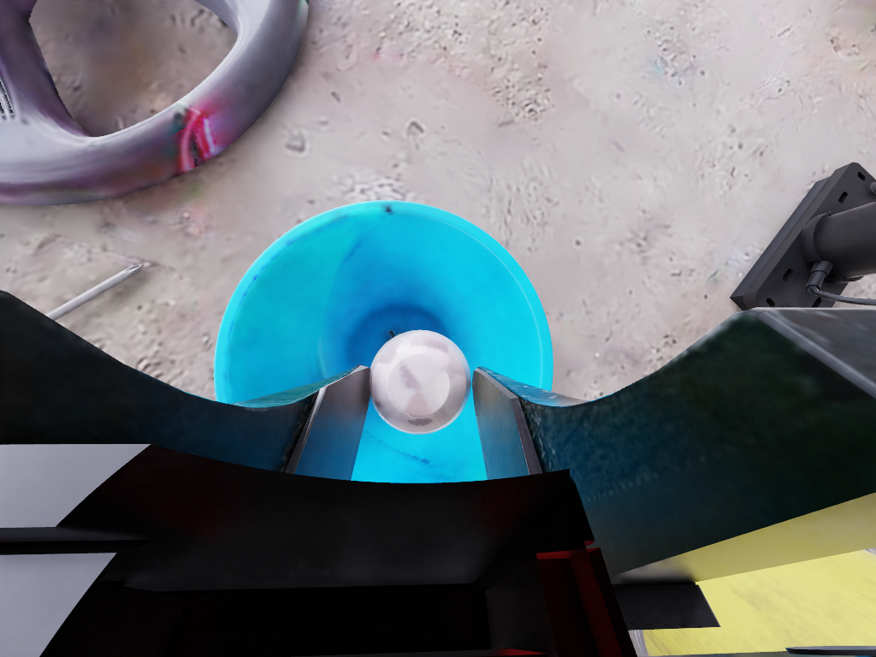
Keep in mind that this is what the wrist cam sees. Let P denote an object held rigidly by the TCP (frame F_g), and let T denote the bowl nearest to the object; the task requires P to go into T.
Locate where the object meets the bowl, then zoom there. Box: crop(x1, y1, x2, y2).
crop(140, 90, 680, 630)
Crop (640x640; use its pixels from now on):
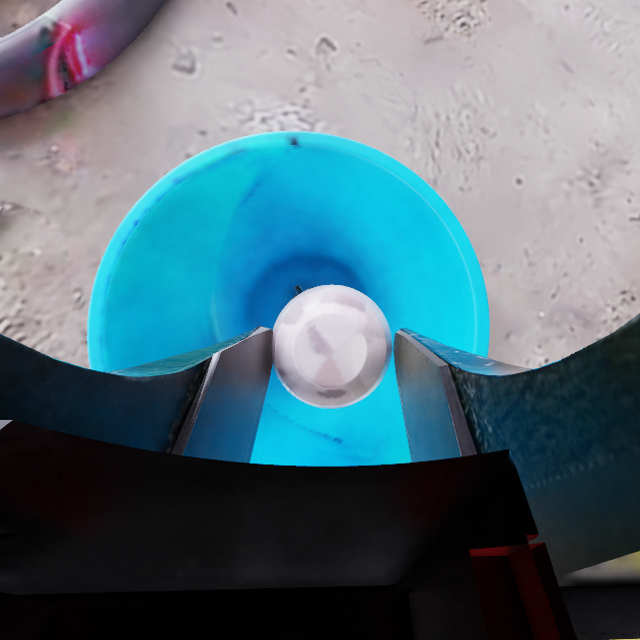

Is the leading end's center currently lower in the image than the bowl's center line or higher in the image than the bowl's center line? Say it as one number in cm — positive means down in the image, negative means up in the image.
0.98

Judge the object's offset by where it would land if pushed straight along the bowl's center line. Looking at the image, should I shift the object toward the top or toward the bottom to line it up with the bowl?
Shift it toward the top of the image.

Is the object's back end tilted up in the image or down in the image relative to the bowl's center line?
up

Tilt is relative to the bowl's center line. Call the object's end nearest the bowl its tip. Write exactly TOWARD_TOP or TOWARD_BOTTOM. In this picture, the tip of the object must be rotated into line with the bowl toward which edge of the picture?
TOWARD_TOP

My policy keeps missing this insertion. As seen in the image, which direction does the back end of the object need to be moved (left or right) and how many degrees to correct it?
Right, 4 degrees

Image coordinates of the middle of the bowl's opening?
(303, 320)

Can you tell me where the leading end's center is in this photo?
(331, 345)

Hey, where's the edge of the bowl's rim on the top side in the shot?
(304, 170)

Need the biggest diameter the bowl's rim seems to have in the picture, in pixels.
315 px

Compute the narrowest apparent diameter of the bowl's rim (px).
307 px

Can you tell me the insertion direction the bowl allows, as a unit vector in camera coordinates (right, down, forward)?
[-0.11, 0.07, 0.99]

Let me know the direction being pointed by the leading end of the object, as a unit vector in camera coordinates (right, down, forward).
[-0.04, 0.12, 0.99]

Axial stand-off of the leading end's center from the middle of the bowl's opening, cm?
Hard to tell when looking along the axis: probably 0.80 to 2.40 cm. A look from the side would settle it.

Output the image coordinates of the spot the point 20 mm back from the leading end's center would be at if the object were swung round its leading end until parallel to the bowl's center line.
(334, 351)

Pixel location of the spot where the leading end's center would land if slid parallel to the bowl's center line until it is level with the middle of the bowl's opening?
(330, 341)
